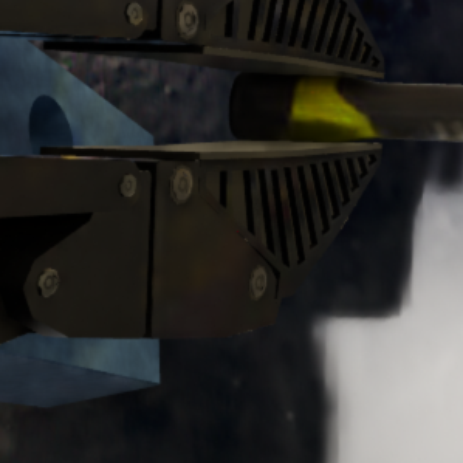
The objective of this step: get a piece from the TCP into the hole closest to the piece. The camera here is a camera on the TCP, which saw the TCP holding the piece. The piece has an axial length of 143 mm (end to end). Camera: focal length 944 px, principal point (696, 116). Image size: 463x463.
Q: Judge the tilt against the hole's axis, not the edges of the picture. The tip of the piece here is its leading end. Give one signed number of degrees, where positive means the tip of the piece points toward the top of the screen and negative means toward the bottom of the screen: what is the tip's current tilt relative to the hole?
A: 12

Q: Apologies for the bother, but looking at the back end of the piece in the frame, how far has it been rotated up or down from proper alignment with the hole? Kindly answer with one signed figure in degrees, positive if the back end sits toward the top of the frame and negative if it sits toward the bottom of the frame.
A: -12°

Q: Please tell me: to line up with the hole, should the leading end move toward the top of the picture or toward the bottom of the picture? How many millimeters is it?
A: 0.5 mm down

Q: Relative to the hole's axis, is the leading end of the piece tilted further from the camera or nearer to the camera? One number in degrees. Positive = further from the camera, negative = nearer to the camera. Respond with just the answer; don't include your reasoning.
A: 1

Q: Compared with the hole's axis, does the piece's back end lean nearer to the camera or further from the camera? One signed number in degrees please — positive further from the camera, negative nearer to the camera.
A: -1
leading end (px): (238, 105)
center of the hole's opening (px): (51, 137)
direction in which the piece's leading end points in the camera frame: [-0.99, -0.04, -0.16]
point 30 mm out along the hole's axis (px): (207, 112)
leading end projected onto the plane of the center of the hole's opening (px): (50, 135)
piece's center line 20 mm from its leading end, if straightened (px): (337, 90)
